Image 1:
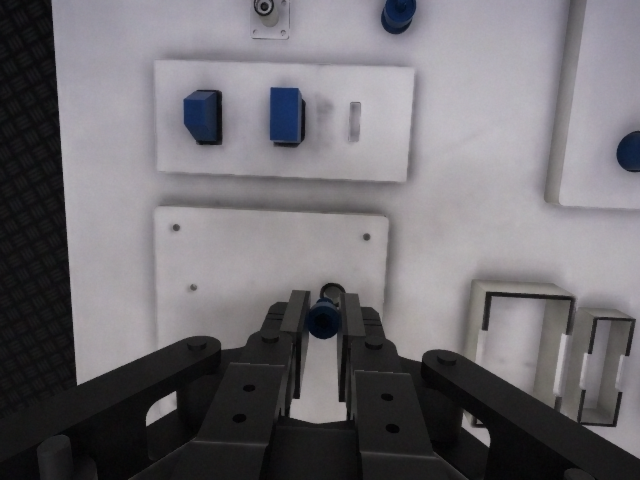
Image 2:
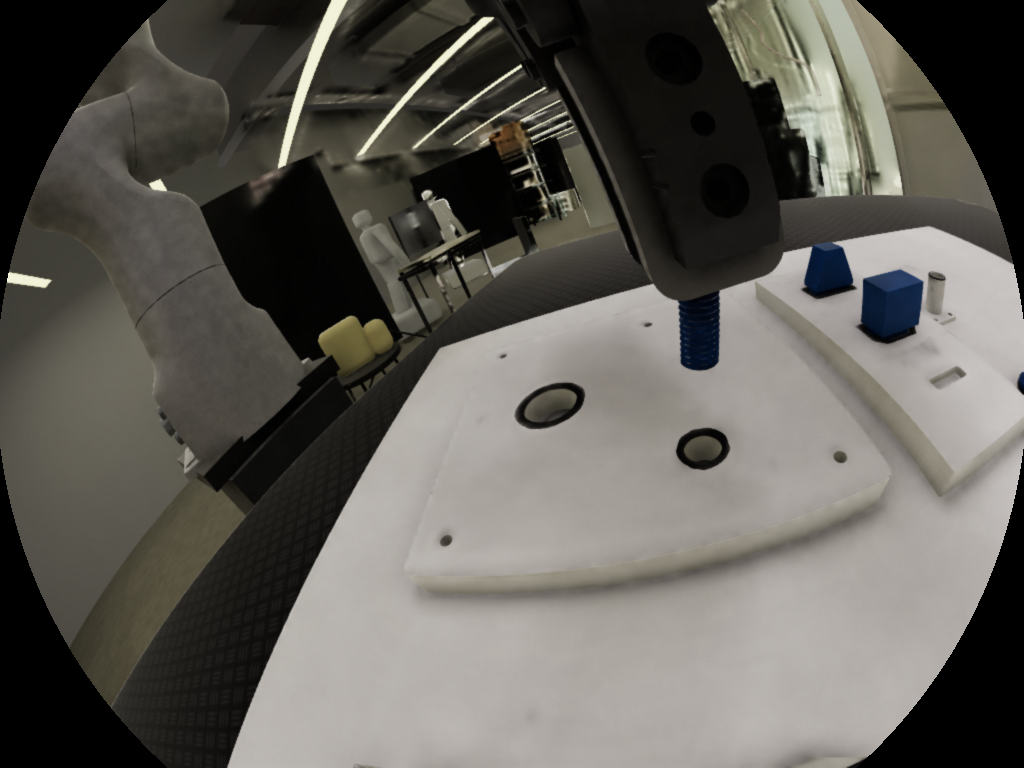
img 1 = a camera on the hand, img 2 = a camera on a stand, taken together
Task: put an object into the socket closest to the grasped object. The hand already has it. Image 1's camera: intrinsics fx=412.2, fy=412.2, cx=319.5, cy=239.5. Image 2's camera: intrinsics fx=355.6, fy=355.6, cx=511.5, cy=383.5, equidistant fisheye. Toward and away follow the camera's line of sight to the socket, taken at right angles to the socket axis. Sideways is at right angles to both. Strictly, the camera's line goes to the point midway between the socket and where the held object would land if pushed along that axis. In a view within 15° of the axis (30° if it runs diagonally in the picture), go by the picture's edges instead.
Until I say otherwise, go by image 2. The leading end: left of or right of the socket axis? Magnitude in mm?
right, 0.7 mm
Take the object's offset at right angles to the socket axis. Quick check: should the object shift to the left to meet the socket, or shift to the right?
It should shift to the left.
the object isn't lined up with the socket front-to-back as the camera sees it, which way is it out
back, away from the camera
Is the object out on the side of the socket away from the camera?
Yes
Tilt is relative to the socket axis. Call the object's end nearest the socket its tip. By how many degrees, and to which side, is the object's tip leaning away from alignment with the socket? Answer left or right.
7 degrees, left
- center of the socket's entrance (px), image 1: (332, 295)
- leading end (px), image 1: (324, 306)
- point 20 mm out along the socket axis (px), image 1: (332, 309)
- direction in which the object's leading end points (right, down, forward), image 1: [0.03, -0.06, 1.00]
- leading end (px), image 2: (699, 360)
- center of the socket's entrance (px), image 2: (702, 447)
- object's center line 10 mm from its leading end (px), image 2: (699, 313)
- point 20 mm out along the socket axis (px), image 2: (697, 373)
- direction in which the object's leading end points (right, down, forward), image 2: [0.26, 0.82, 0.51]
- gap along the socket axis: 20.7 mm
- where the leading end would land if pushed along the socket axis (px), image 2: (705, 436)
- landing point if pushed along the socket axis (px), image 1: (326, 291)
